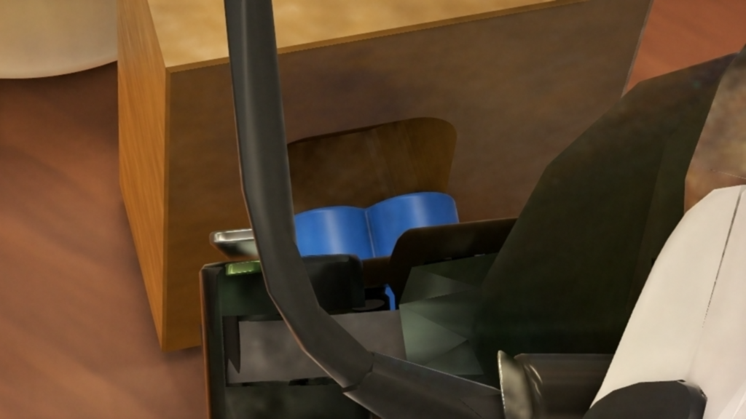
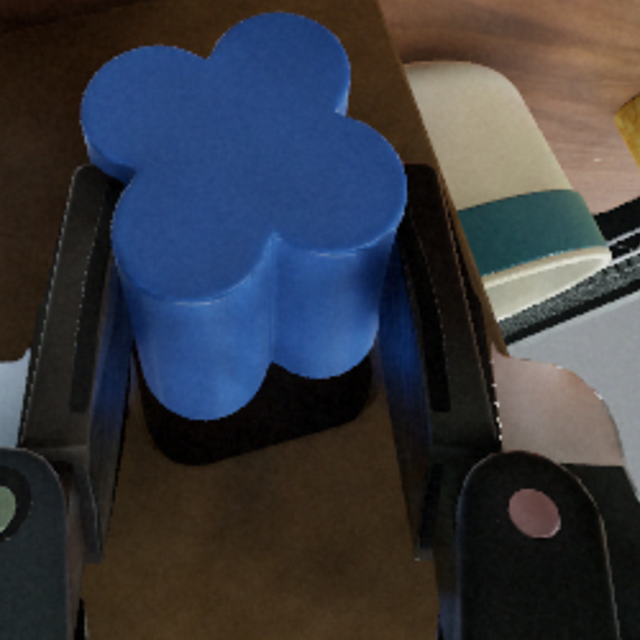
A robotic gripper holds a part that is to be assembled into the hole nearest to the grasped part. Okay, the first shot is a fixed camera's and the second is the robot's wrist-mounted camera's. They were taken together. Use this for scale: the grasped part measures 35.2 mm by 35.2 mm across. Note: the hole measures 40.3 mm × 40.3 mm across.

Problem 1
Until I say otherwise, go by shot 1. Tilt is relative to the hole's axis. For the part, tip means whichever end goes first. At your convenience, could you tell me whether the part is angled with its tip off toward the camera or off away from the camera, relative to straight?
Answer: Toward
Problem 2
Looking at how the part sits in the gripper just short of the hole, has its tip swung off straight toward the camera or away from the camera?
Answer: Its tip has swung 11.4° toward the camera.
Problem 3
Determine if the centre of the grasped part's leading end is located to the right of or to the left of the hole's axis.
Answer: Left
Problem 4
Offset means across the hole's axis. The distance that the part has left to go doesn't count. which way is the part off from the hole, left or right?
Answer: left
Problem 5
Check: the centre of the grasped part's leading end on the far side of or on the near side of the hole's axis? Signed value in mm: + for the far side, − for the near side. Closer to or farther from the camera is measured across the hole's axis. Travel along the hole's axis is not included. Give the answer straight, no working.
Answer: 1.7
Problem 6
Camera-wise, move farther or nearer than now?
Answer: Nearer
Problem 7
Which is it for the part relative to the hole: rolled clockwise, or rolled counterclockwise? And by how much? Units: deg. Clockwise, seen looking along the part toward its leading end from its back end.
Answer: Counterclockwise, 4.4°
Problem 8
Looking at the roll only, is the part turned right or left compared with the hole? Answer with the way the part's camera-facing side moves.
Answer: Left
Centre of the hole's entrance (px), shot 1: (353, 183)
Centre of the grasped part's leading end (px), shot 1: (361, 228)
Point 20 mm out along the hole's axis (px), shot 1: (379, 270)
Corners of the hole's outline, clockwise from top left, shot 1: (257, 146), (463, 109), (440, 218), (249, 254)
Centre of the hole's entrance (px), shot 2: (242, 302)
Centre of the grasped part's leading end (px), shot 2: (242, 278)
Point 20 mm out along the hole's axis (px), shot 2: (241, 277)
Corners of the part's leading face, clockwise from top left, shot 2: (102, 210), (308, 146), (399, 354), (160, 441)
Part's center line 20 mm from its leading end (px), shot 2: (240, 215)
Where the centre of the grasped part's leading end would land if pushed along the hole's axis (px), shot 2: (243, 289)
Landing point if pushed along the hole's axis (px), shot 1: (349, 189)
